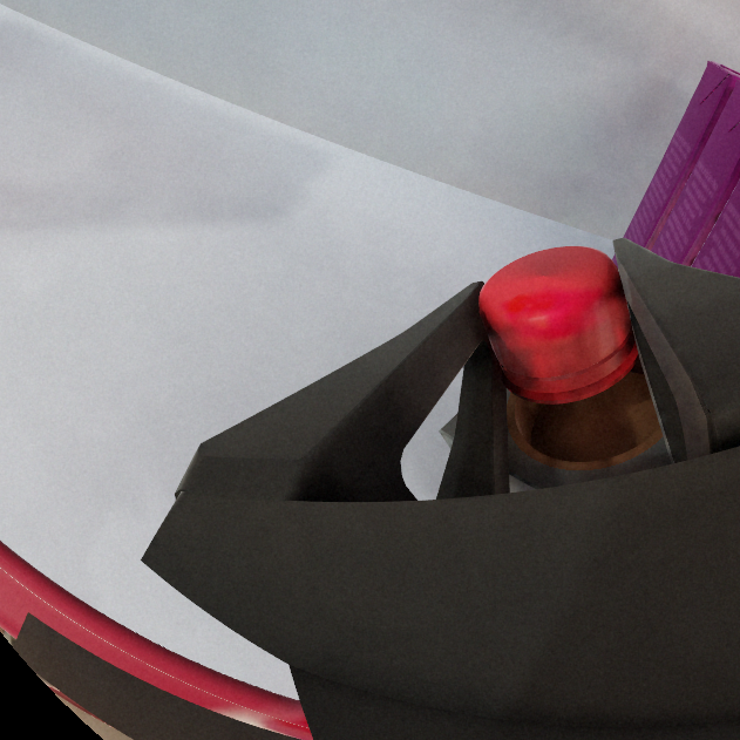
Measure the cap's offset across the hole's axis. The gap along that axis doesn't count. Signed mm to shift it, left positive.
-1.8 mm

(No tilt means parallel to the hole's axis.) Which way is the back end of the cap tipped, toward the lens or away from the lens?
Away from the lens

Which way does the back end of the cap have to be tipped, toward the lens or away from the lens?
Toward the lens

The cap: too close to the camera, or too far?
Too far

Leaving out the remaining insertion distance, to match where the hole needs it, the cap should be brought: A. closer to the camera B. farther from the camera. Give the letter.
A
